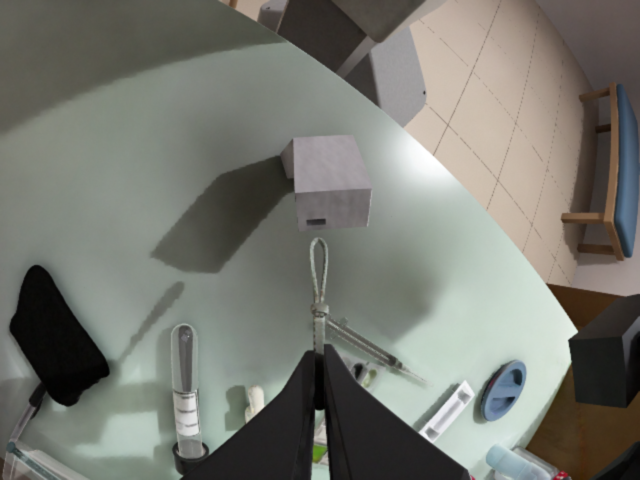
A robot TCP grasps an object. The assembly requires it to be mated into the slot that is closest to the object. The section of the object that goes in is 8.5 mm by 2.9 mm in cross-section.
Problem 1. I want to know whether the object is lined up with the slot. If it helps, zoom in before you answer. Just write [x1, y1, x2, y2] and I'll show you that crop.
[270, 210, 370, 310]
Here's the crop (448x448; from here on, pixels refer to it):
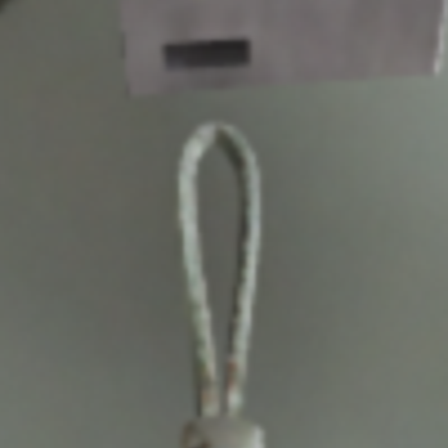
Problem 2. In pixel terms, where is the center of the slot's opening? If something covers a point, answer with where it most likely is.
[206, 54]
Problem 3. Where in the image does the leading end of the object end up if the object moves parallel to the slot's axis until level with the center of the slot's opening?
[211, 87]
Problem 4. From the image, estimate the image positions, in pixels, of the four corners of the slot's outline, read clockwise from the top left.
[162, 44], [249, 38], [249, 64], [164, 70]
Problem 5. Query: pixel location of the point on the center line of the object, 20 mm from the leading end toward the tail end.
[218, 274]
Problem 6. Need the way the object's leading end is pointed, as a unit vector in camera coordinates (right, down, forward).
[-0.01, -0.72, 0.69]
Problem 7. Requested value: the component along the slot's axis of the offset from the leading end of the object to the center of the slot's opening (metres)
0.0074
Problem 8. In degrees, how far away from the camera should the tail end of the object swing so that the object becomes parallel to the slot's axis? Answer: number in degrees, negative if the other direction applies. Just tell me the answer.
0
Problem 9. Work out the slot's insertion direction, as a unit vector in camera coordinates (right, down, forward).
[-0.08, -0.72, 0.69]
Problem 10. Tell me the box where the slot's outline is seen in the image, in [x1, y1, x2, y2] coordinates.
[162, 38, 249, 70]
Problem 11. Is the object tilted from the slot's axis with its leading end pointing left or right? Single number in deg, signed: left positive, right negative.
-4
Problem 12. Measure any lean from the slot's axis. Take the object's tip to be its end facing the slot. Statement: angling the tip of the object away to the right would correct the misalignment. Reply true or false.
false
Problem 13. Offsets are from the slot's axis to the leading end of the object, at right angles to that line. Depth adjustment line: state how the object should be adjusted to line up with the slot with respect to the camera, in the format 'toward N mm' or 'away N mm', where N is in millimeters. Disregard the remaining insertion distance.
toward 5.2 mm
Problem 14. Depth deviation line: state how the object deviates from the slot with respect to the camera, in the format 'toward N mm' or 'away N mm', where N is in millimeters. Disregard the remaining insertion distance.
away 5.2 mm
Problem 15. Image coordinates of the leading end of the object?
[217, 133]
